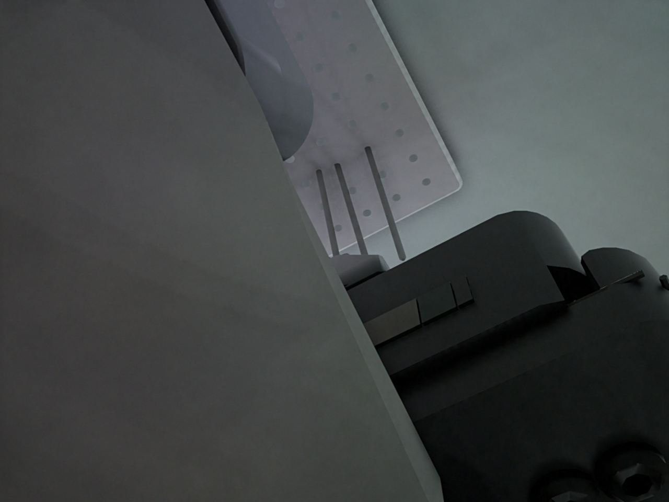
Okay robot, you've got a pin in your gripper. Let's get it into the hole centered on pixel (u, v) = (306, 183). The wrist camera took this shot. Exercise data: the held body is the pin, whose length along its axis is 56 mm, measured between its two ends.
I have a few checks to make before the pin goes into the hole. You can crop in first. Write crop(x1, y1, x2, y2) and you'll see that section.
crop(280, 150, 390, 260)
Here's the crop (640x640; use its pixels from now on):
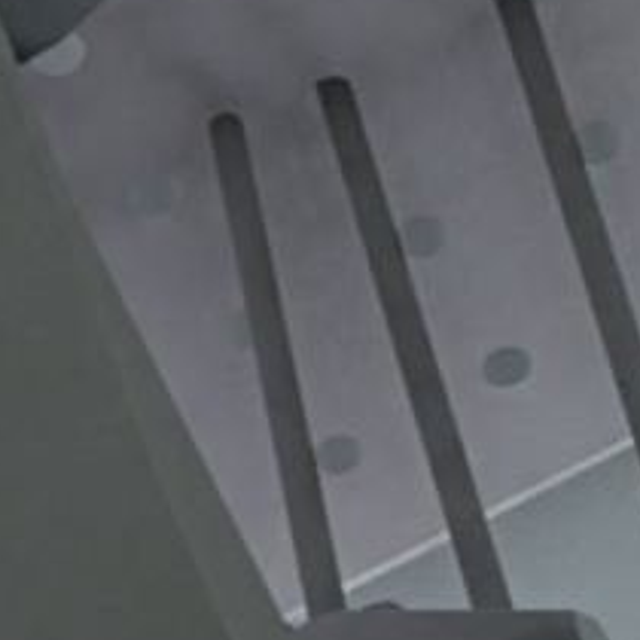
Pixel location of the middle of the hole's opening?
(155, 194)
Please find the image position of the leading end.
(224, 120)
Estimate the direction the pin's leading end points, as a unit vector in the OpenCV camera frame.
[-0.13, -0.64, 0.76]
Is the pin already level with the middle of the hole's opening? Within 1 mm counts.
yes
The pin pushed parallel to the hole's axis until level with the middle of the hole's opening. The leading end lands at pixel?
(222, 112)
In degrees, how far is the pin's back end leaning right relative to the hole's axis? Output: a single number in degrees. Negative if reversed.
-1
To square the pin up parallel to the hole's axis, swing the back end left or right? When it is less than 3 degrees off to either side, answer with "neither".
neither
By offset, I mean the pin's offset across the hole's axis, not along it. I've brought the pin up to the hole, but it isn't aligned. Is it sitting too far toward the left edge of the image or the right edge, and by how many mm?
The right edge, 4.0 mm
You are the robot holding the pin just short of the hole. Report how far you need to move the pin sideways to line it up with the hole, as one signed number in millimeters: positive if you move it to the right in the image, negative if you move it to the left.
-4.0 mm
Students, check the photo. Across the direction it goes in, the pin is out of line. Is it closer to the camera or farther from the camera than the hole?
Closer
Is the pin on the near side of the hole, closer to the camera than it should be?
Yes
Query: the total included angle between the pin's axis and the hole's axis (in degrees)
1 degree
